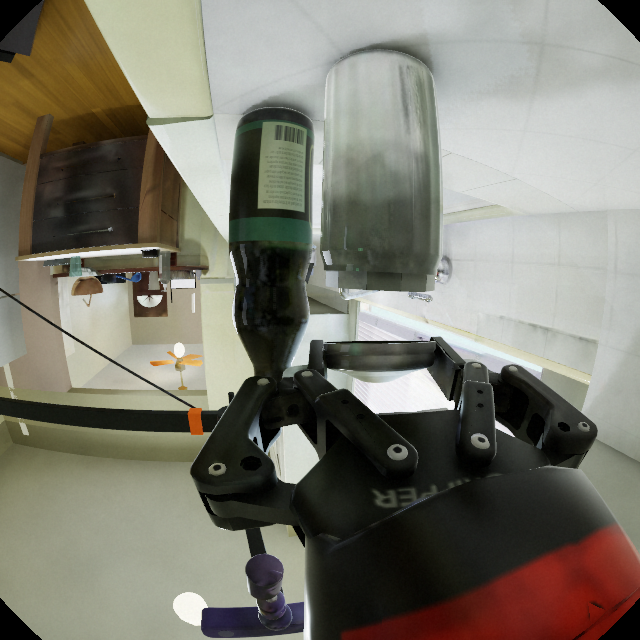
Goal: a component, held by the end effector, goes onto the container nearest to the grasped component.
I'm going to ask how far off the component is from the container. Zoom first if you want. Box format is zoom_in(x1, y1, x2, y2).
zoom_in(270, 220, 470, 420)
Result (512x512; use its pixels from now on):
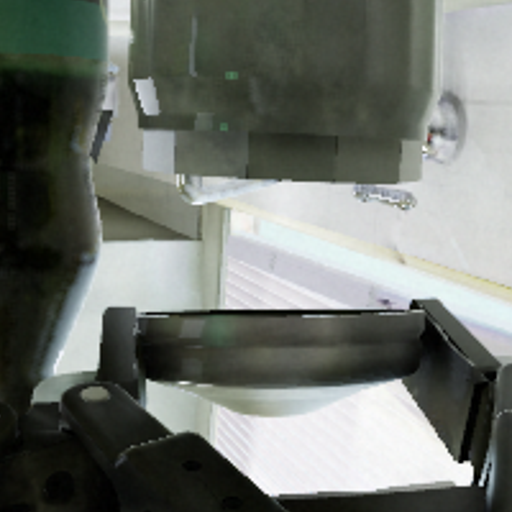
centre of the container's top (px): (281, 173)
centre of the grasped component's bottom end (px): (275, 312)

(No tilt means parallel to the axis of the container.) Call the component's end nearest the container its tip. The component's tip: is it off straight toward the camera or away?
Away, by 13°.

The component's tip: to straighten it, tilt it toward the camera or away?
Toward, by 13°.

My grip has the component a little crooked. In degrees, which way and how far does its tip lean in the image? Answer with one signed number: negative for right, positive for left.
5°
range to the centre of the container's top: 16.6 cm
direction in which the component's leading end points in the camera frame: [-0.01, -1.00, 0.05]
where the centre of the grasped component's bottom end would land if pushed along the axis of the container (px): (283, 174)
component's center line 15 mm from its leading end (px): (275, 377)
